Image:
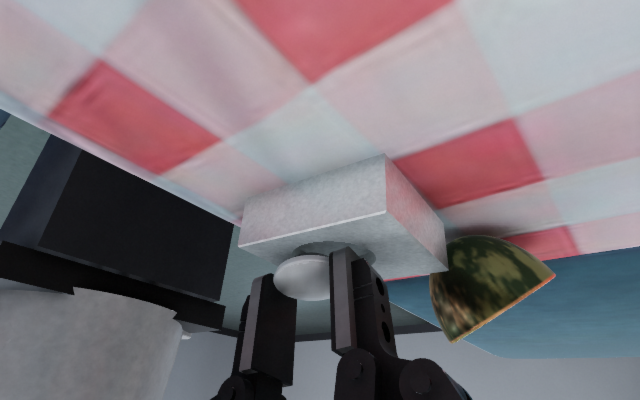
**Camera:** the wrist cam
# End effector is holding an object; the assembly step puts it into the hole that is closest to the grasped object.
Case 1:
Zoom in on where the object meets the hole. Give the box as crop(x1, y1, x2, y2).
crop(190, 120, 430, 360)
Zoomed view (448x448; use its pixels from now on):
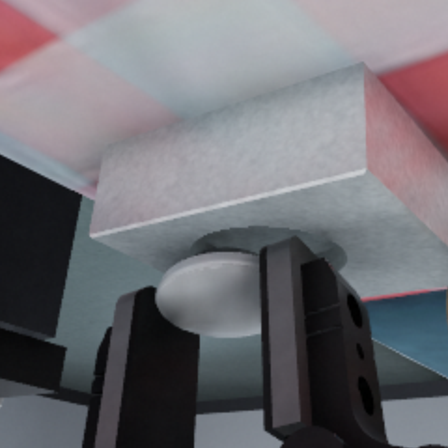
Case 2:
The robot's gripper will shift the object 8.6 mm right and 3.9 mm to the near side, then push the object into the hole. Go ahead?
No. Tilt the object's rear end 3 degrees left and 13 degrees to the far side, pivoting on its leading end. Then make that move, and guide it straight in.
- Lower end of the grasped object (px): [227, 272]
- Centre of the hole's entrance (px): [268, 257]
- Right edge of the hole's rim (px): [346, 262]
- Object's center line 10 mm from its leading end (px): [226, 314]
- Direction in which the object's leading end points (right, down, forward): [0.00, -0.73, 0.68]
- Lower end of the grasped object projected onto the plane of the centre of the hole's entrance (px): [227, 261]
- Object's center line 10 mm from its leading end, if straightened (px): [223, 318]
